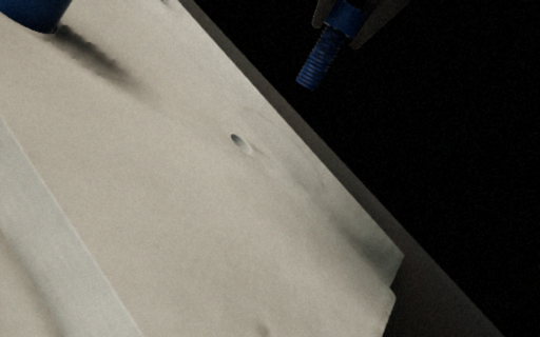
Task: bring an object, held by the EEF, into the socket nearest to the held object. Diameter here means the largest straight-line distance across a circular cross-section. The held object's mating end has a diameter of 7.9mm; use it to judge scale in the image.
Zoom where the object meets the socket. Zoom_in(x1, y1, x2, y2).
zoom_in(200, 20, 390, 210)
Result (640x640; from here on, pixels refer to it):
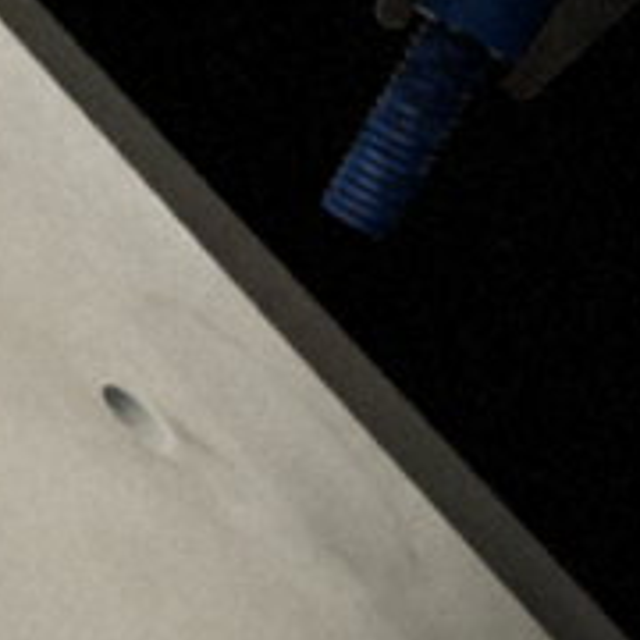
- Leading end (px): (354, 220)
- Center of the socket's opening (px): (136, 415)
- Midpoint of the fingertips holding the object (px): (457, 20)
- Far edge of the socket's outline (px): (146, 406)
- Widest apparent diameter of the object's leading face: 80 px
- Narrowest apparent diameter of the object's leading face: 10 px
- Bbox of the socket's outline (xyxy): [103, 385, 168, 446]
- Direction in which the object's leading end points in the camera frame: [-0.48, 0.81, 0.33]
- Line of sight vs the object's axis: 83.0°
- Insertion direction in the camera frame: [-0.67, 0.67, 0.32]
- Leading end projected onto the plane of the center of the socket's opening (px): (155, 430)
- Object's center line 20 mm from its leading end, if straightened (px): (502, 64)

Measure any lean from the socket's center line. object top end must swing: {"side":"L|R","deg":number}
{"side":"R","deg":13.6}

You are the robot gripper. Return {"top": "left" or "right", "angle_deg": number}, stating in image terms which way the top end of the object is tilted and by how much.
{"top": "left", "angle_deg": 13.6}

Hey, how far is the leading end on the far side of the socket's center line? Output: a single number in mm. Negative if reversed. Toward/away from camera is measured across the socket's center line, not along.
0.8

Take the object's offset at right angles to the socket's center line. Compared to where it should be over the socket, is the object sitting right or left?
right

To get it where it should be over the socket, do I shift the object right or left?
left
